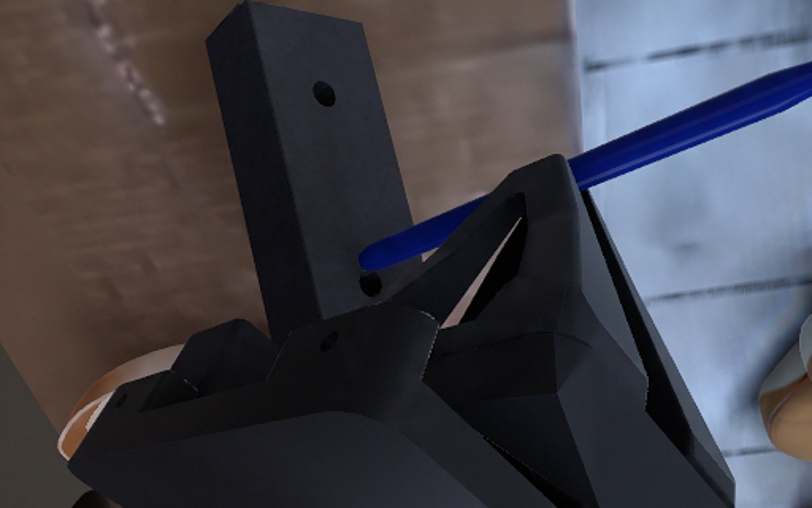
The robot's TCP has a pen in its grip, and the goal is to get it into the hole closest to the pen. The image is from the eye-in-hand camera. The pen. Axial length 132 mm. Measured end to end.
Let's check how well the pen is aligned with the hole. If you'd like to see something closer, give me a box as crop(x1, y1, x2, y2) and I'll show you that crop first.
crop(270, 170, 470, 370)
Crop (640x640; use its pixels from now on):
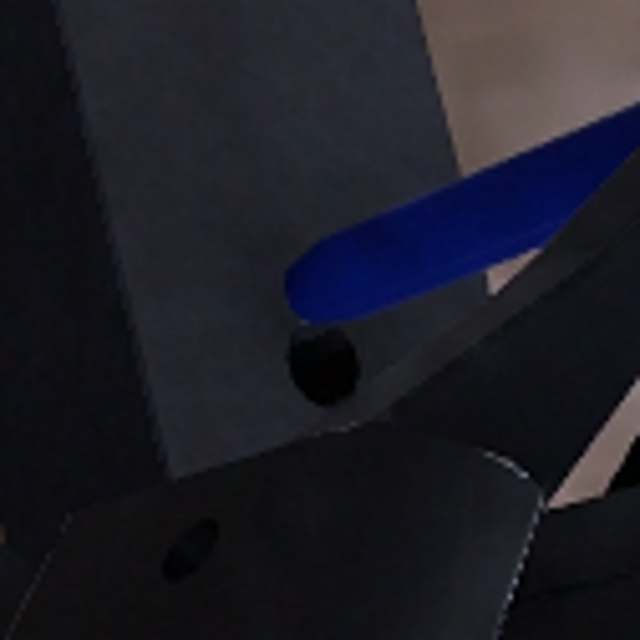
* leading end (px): (307, 292)
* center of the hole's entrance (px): (323, 363)
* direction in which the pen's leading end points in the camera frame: [-0.74, 0.30, 0.60]
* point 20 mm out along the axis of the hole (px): (467, 309)
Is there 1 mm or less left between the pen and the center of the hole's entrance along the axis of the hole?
no
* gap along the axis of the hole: 8.3 mm
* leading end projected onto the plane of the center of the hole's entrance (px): (251, 315)
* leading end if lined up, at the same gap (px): (380, 341)
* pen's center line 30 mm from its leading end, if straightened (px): (541, 196)
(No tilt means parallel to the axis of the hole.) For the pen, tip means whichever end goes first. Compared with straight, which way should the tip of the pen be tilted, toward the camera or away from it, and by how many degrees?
Away from the camera, 7°
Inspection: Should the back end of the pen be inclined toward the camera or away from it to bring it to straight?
The back end should be inclined 7° toward the camera.
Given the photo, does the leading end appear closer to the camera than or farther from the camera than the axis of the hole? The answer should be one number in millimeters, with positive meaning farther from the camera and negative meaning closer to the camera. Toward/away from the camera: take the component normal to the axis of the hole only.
-6.3
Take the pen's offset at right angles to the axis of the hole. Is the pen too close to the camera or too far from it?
Too close
